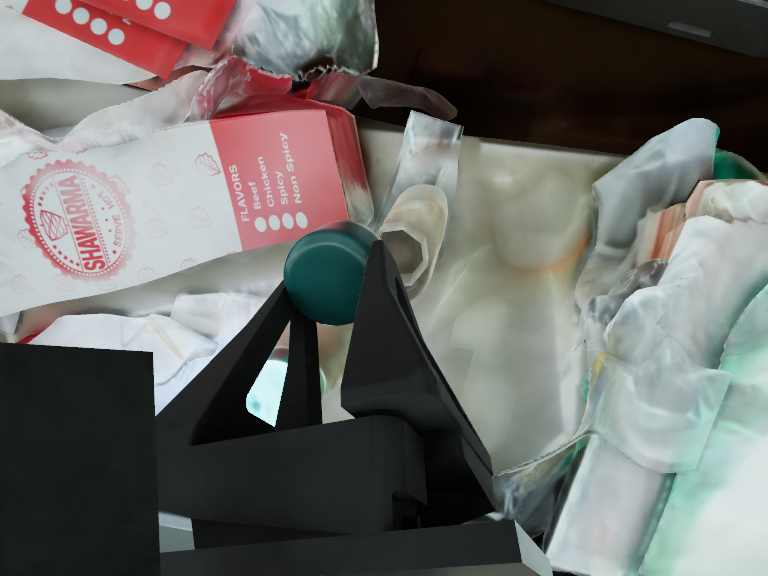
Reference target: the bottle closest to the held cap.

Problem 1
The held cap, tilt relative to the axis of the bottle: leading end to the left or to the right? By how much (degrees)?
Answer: Right, 3 degrees
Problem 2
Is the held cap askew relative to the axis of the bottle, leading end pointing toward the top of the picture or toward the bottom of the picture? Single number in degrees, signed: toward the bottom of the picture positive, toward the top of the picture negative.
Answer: -2
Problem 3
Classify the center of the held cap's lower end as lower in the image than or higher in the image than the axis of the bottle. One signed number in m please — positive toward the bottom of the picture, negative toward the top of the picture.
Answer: -0.004
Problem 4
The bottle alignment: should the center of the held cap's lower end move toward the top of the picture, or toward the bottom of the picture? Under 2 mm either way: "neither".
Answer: Down
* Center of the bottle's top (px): x=395, y=258
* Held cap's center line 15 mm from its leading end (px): x=335, y=275
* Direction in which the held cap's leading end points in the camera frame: [0.19, -0.31, 0.93]
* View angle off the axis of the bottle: 14 degrees
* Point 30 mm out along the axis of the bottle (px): x=386, y=275
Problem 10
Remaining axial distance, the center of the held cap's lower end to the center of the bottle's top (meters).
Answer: Can't tell exactly when looking along the axis: probably 0.015 to 0.036 m. A side view would settle it.
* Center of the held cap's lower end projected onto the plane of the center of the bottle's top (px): x=360, y=249
